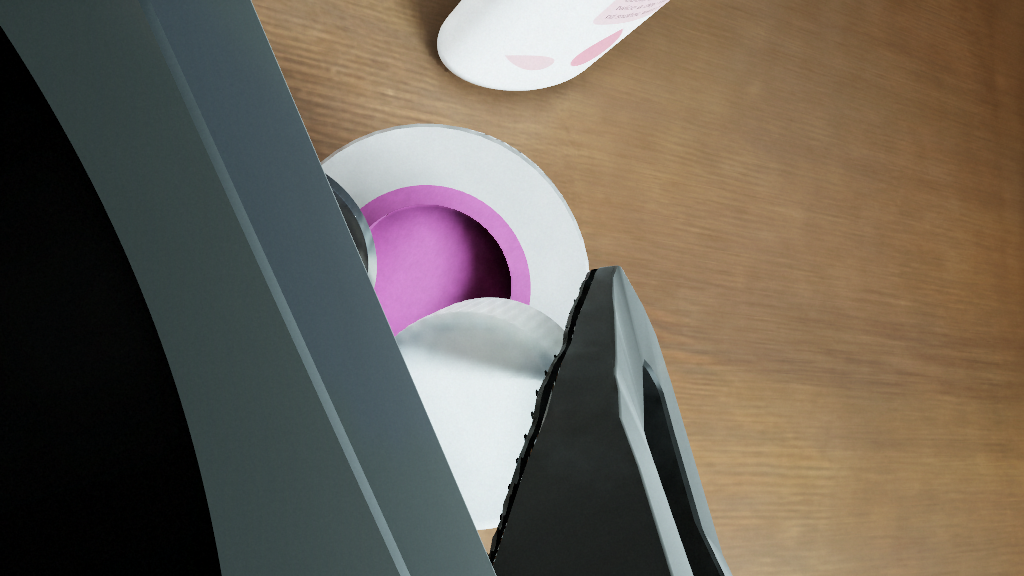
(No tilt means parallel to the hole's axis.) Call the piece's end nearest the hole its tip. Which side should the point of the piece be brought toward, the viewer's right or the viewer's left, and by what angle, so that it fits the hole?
The viewer's left, 12°

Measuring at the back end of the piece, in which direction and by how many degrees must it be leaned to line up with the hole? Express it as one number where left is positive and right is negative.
-12°

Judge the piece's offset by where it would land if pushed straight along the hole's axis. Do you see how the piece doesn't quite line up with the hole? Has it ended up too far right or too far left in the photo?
It's ended up too far right.

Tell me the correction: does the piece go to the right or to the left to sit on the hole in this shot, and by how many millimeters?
To the left, 13 millimeters

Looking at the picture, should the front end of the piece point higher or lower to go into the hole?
higher

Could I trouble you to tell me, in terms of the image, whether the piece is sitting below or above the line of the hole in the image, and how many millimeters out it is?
Below, 11 mm

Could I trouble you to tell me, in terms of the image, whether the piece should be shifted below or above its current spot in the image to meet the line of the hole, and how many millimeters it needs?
Above, 11 mm

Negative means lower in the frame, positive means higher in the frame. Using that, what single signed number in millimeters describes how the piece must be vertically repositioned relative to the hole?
+11 mm
